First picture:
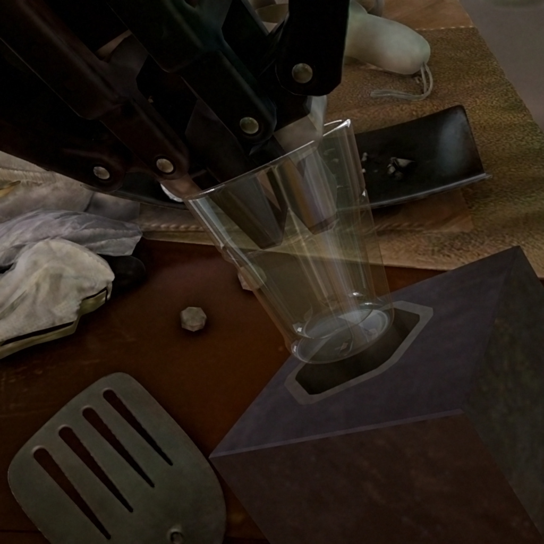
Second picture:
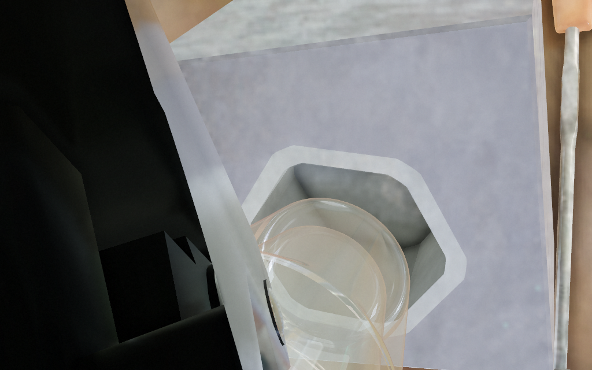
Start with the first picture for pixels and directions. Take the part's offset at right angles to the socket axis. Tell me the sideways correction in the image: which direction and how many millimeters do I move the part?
Right, 0.7 mm

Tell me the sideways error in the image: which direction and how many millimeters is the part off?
Left, 0.7 mm

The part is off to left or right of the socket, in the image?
Left

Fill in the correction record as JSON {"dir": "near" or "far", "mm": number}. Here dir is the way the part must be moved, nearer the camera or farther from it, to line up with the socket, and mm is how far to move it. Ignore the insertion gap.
{"dir": "near", "mm": 2.9}

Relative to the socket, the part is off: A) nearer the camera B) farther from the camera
B

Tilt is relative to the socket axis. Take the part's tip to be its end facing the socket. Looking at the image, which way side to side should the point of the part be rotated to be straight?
Right

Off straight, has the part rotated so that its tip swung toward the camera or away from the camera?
Away from the camera
